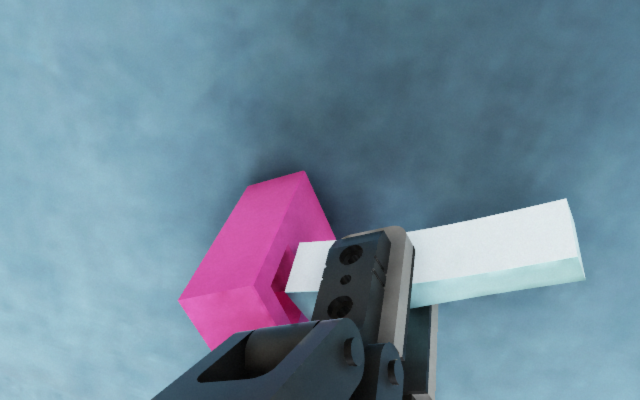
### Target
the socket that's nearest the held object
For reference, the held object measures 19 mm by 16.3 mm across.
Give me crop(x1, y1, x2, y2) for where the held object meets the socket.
crop(210, 20, 590, 400)
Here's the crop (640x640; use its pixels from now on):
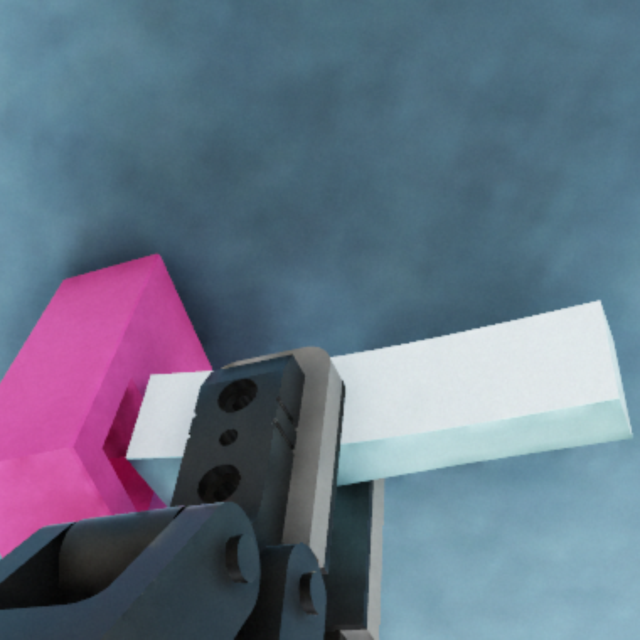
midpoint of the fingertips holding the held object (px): (294, 439)
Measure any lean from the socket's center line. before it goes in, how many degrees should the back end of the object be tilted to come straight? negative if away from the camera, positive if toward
-7°
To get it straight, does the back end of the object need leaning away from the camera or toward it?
Away from the camera
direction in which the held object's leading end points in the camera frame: [-0.86, 0.23, 0.46]
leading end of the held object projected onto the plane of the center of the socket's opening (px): (152, 444)
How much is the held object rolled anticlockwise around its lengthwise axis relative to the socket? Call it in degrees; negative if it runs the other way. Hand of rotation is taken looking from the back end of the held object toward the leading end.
+11
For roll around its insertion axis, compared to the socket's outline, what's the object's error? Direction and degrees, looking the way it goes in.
Counterclockwise 11°
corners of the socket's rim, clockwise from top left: (131, 376), (167, 447), (143, 523), (102, 448)
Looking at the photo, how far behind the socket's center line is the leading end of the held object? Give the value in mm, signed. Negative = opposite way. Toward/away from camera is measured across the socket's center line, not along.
+6
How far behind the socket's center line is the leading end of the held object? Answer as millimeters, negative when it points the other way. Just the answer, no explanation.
+6
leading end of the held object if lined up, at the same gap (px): (146, 446)
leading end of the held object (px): (161, 442)
